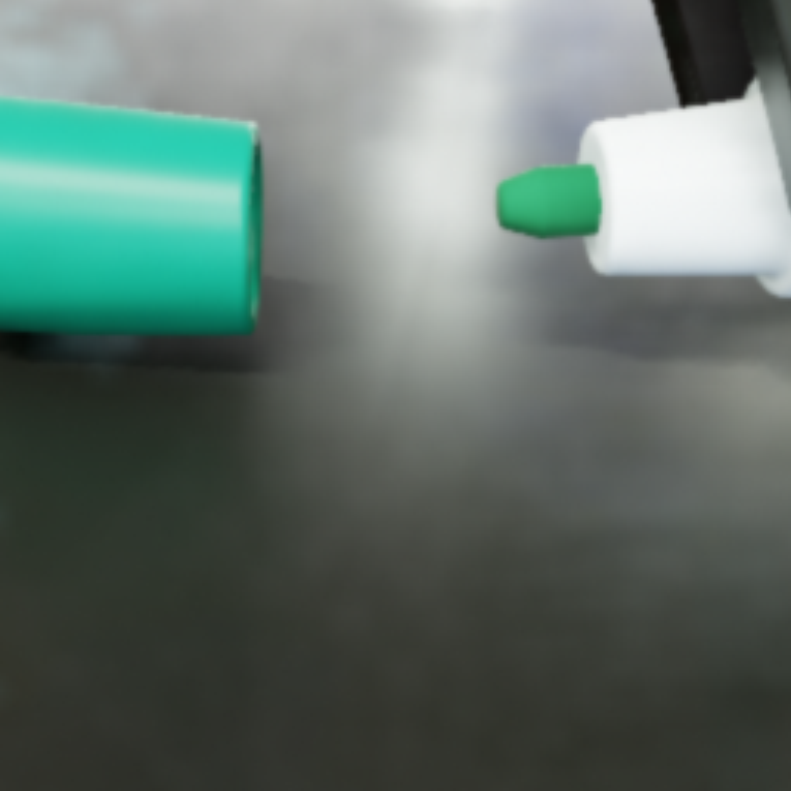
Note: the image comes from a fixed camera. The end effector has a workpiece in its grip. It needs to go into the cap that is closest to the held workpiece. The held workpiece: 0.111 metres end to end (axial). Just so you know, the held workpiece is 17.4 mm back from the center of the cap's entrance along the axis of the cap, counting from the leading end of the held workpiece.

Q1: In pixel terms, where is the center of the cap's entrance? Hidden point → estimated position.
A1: [255, 229]

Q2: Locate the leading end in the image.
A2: [497, 205]

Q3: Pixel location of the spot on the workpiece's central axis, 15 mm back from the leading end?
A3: [697, 191]

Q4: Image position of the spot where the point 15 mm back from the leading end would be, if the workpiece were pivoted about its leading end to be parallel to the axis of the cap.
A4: [697, 207]

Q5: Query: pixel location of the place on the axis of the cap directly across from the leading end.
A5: [488, 235]

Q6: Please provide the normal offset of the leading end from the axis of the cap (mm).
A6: 4.7 mm
